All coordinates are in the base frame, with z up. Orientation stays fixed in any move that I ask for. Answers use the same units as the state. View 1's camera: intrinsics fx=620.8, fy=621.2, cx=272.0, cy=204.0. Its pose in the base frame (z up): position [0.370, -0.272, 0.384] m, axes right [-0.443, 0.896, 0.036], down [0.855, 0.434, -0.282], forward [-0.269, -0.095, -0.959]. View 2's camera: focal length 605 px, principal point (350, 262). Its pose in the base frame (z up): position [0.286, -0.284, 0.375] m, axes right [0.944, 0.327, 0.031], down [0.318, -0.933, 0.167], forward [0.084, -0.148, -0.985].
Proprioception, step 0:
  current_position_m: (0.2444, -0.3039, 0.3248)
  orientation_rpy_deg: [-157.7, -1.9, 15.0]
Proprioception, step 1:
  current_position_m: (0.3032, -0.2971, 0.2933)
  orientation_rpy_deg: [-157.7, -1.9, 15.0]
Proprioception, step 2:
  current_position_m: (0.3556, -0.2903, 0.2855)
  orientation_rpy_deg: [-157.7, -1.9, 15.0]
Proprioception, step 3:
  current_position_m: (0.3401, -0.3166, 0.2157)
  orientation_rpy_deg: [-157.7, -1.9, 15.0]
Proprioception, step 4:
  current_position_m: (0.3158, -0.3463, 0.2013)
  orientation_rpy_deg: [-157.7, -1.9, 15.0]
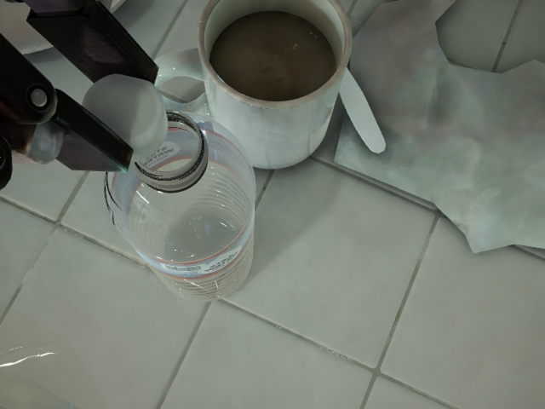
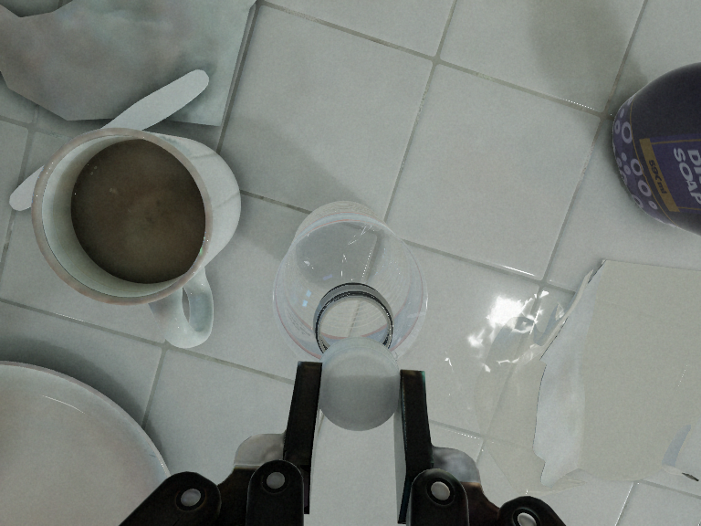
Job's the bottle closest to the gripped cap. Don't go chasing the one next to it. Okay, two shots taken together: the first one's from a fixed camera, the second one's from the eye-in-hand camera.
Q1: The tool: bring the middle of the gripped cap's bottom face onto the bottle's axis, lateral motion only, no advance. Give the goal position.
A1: (0.3117, -0.3361, 0.2013)
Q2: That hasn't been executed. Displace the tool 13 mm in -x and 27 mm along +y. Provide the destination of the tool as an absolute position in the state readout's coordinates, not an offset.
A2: (0.3028, -0.3193, 0.2013)
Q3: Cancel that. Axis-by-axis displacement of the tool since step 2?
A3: (-0.0398, -0.0560, -0.0842)
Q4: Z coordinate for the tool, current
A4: 0.2013 m
